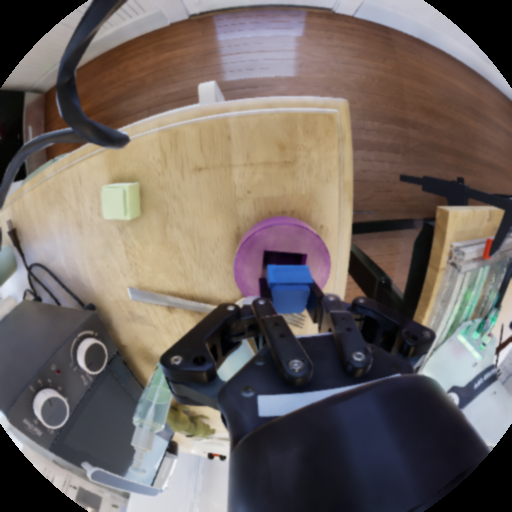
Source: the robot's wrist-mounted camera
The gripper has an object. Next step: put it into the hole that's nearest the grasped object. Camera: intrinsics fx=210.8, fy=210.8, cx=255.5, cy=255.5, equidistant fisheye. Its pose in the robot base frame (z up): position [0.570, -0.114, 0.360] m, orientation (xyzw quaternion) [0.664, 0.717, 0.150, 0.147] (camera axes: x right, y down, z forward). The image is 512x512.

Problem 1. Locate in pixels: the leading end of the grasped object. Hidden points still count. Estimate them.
[285, 280]
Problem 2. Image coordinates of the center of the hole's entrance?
[283, 271]
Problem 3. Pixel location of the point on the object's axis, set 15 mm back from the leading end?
[287, 293]
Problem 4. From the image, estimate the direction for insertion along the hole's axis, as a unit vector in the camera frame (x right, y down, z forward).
[0.01, -0.41, 0.91]
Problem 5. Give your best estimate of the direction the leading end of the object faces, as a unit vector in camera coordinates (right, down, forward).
[-0.04, -0.61, 0.79]
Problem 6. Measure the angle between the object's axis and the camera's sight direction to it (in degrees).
45 degrees
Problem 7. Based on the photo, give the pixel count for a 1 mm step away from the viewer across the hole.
1.0
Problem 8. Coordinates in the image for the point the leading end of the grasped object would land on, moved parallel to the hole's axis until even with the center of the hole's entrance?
[283, 274]
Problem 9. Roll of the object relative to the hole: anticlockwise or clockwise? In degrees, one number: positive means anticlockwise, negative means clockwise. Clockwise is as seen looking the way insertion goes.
2
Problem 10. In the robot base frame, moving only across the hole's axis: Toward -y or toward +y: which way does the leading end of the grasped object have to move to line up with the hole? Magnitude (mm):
-y, 0.9 mm
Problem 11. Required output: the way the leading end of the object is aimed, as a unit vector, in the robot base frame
[-0.23, -0.07, -0.97]
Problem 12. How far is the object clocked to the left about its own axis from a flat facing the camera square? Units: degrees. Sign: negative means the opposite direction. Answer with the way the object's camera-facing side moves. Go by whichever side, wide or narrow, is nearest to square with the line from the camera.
-16
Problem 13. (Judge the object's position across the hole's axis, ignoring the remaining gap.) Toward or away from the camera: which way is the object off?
Away from the camera
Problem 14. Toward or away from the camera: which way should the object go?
Toward the camera
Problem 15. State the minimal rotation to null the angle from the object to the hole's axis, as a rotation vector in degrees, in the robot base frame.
[4, -13, 0]
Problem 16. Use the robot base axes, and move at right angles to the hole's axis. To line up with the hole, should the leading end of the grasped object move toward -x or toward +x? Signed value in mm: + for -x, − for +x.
2.1
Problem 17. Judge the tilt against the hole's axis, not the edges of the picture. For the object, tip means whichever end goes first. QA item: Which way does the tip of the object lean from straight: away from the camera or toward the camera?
The tip leans 14° toward the camera.
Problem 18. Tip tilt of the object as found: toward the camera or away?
As found, the tip is tilted 14° toward the camera.
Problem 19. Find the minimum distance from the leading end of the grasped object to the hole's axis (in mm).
2.3 mm
